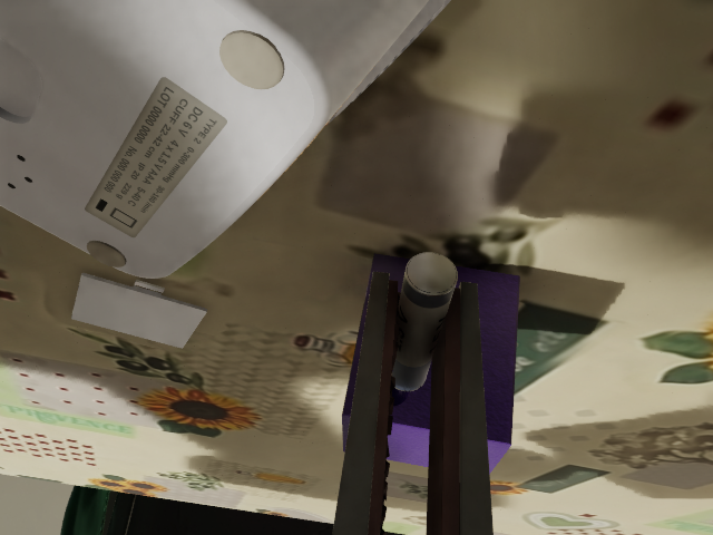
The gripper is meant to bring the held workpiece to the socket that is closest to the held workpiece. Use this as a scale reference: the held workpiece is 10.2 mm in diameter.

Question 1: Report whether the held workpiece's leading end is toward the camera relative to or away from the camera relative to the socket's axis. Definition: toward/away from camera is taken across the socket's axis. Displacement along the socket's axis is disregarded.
Toward

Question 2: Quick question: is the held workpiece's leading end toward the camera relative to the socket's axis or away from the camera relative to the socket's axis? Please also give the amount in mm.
Toward, 7.6 mm

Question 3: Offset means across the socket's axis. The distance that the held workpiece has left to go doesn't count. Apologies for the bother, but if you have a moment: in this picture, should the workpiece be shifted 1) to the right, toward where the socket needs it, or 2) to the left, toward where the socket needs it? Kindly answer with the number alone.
2

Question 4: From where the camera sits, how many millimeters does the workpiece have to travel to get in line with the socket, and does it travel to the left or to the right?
3.2 mm, to the left

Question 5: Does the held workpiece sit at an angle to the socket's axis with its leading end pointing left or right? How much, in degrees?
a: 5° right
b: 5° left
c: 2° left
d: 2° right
c

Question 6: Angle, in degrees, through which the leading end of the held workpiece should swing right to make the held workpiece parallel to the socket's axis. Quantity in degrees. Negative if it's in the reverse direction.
2

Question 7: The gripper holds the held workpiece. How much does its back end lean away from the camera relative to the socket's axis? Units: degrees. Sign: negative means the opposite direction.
5
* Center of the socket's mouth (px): [390, 388]
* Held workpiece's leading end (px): [405, 375]
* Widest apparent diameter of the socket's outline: 37 px
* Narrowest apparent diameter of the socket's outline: 35 px
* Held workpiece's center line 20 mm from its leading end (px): [415, 334]
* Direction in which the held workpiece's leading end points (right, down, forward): [-0.05, 0.59, 0.81]
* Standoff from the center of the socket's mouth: 30.4 mm
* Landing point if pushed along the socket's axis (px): [397, 415]
